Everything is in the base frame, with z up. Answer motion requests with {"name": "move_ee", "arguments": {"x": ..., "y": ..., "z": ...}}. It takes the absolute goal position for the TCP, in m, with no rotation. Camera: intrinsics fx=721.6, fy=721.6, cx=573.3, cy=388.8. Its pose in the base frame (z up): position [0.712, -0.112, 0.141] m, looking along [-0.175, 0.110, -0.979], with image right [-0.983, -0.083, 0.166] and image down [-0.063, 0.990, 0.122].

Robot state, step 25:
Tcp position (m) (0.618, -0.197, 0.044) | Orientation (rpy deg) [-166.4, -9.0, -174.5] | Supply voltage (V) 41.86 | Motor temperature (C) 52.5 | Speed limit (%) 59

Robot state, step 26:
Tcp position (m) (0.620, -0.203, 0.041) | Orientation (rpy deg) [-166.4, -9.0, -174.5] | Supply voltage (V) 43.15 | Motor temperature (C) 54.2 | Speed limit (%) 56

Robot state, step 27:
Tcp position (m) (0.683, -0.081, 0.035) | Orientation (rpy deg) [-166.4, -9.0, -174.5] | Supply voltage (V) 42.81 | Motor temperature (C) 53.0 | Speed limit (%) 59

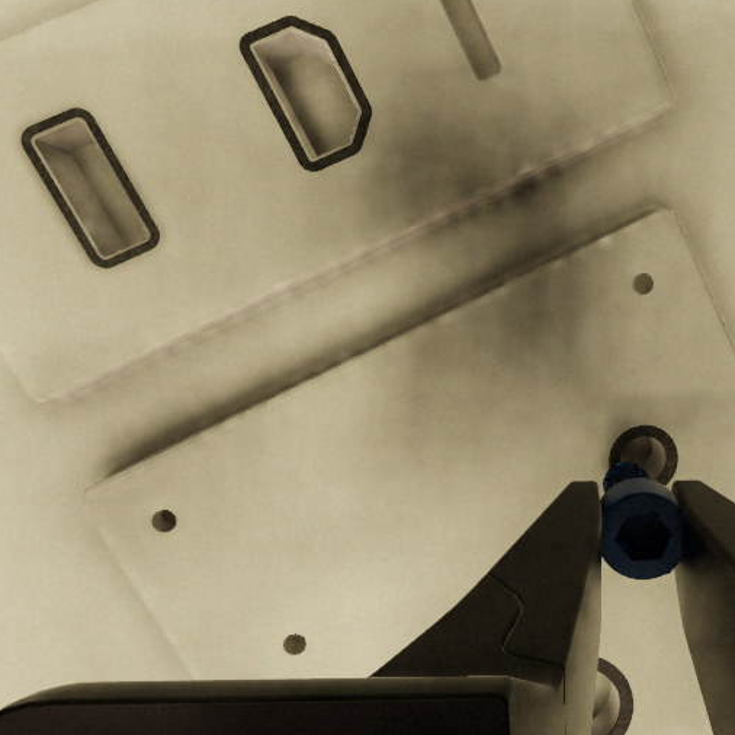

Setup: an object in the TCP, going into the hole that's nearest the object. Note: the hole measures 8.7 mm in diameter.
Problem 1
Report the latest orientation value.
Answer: [-166.4, -9.0, -174.5]
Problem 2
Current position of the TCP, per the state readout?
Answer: (0.683, -0.081, 0.035)
